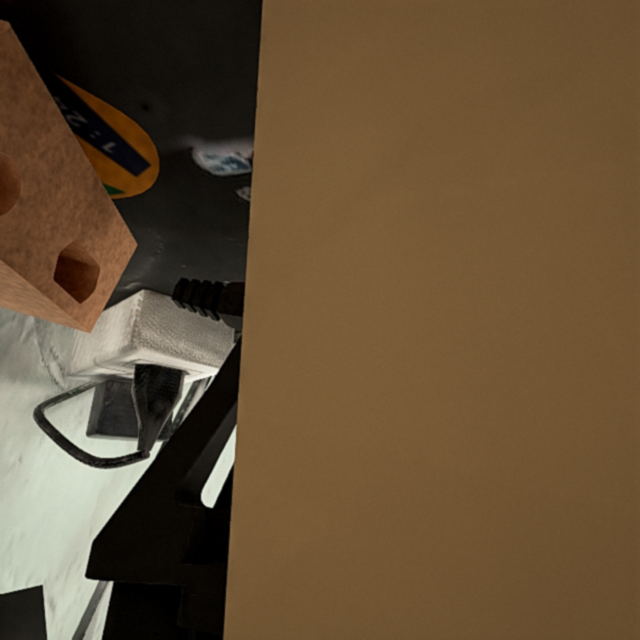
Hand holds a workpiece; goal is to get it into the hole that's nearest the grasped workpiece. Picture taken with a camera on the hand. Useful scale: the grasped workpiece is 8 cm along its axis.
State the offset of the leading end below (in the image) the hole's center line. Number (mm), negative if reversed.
-3.6
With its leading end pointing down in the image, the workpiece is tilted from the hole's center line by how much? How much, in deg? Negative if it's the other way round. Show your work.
Leading end at [180, 292]
20 mm back along its center line: [231, 304]
If it were straight, that would be at [233, 308]
The difference has a component of 2.9 px up in the image
At about 2.8 px/mm, that's 2.9 / 2.8 = 1.0 mm
Its rear end leans asin(1.0 / 20) = 3° that way, so its leading end points down in the image
Final answer: +3
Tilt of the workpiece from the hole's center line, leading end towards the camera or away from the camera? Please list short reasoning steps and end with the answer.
If it were straight, the workpiece would be seen about 71° from end-on
It's seen about 60° from end-on
Its rear end leans 71 - 60 = 11° towards the camera, so its leading end points away from the camera
Final answer: away
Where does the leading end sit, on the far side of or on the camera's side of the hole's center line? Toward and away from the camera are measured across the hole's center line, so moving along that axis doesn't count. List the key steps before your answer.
Leading end at [180, 292], hole at [78, 273]
Gap along the axis ≈ 29.6 mm
Pushed straight in, it lands at [102, 269]
Its miss has a component of 21.6 px away from the camera
Scale that way ≈ 1.65 px/mm
Offset = 21.6 / 1.65 = 13.1 mm
Final answer: far side
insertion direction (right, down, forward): [-0.96, -0.29, 0.01]
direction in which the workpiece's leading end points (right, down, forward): [-0.96, -0.22, 0.18]
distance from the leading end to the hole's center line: 13.5 mm
